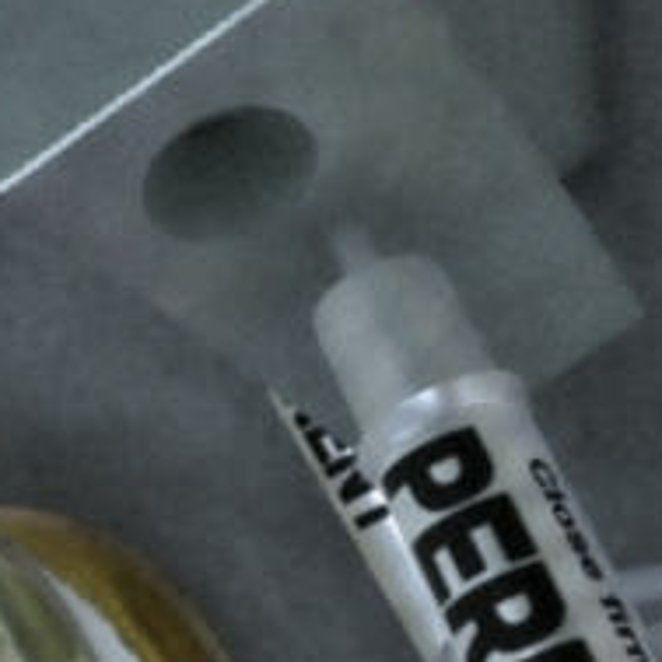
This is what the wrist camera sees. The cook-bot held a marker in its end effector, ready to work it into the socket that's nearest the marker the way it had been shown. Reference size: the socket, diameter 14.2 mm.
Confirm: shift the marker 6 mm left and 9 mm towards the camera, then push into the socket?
No. Tilt the marker's rear end 4 deg towards the camera, pivoting on its leading end. Then make that move, and push it straight in.
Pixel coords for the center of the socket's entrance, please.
[231, 177]
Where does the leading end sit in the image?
[341, 225]
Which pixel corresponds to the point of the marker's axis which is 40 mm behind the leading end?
[552, 648]
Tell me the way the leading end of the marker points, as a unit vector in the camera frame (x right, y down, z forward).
[-0.41, -0.76, 0.49]
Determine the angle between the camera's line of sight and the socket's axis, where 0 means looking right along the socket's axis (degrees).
47 deg
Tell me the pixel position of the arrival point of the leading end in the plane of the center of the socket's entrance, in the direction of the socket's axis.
[332, 209]
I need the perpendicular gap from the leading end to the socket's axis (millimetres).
11 mm
